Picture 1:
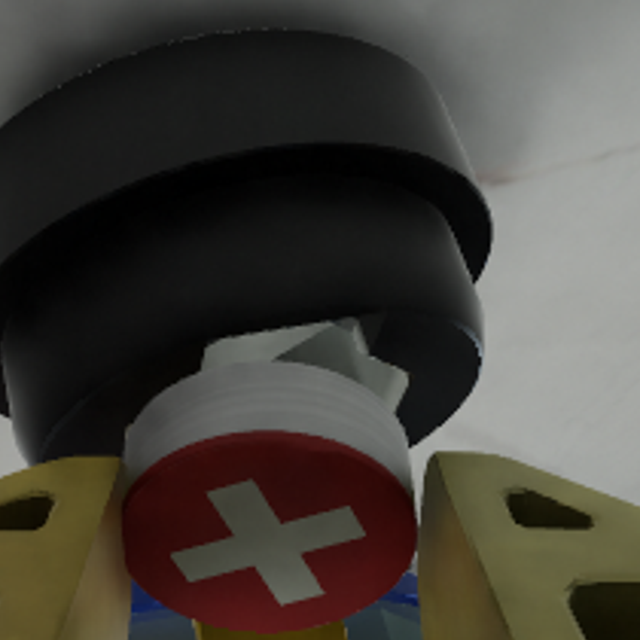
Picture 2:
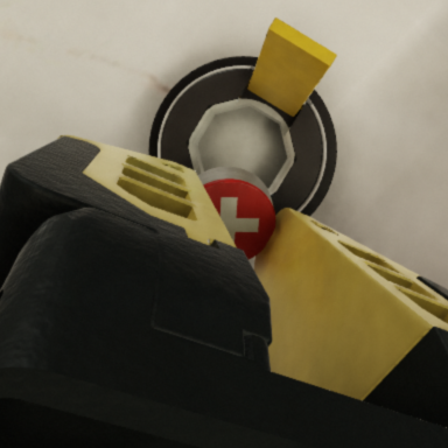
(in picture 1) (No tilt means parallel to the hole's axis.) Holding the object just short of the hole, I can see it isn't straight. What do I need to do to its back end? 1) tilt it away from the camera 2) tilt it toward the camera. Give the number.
1
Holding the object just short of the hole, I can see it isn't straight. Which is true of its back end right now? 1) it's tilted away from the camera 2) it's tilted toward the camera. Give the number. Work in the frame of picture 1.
2
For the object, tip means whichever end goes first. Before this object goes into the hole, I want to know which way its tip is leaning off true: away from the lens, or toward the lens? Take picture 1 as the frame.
Away from the lens
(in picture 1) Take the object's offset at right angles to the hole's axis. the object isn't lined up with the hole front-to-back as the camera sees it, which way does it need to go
back, away from the camera
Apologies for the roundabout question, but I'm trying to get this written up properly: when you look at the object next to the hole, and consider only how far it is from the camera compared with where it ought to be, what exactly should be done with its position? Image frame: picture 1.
Move it farther from the camera
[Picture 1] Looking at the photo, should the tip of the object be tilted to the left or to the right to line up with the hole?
To the left.
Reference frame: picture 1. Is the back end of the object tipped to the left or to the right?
left
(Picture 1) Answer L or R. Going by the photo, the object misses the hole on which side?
L
